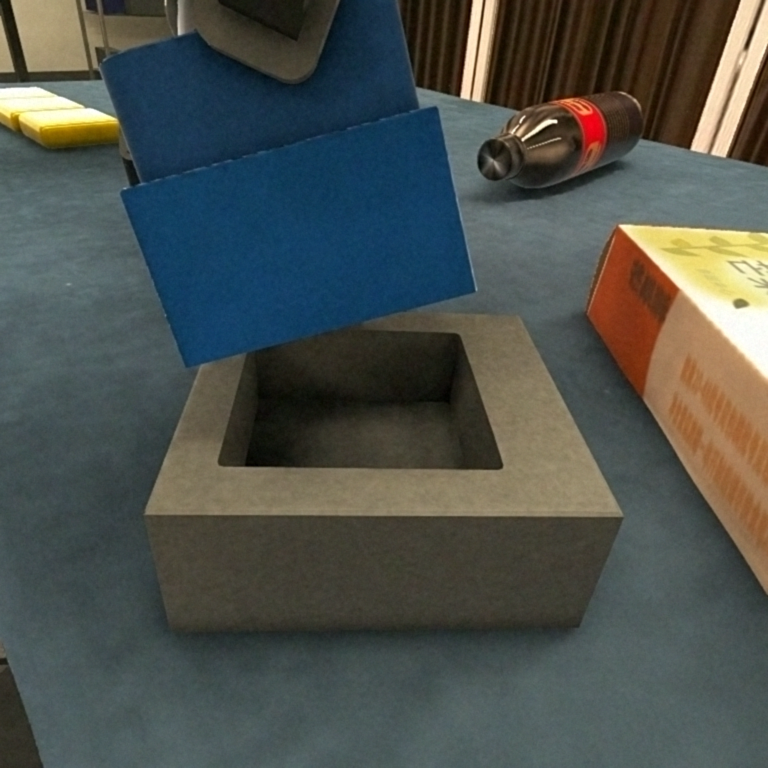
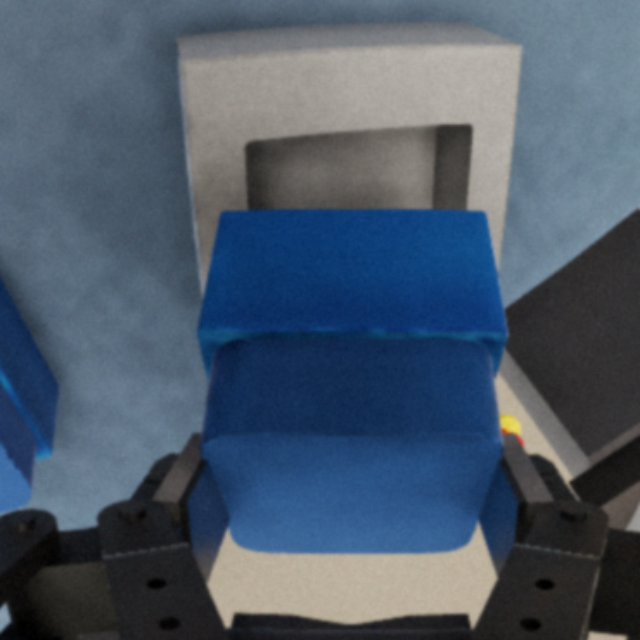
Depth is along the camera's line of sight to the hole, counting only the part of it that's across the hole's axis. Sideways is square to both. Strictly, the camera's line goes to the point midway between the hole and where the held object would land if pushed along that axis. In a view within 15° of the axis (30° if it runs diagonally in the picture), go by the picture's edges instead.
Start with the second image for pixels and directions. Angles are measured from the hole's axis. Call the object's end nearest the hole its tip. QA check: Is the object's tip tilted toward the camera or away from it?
The tip is tilted 9° toward the camera.
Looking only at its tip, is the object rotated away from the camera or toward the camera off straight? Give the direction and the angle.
Toward the camera, 9°
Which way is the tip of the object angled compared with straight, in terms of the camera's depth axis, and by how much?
Toward the camera, 9°
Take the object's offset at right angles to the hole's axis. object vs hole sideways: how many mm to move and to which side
11 mm, right
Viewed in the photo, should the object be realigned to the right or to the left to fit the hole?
Right
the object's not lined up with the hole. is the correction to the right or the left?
to the right
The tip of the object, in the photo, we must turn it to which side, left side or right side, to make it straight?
left
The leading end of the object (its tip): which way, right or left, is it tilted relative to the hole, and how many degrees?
Right, 21°
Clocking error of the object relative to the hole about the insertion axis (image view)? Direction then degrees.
CCW 2 deg
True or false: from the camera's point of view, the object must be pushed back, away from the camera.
False
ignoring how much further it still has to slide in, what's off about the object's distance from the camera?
it's too far
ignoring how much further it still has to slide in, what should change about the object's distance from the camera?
make it closer
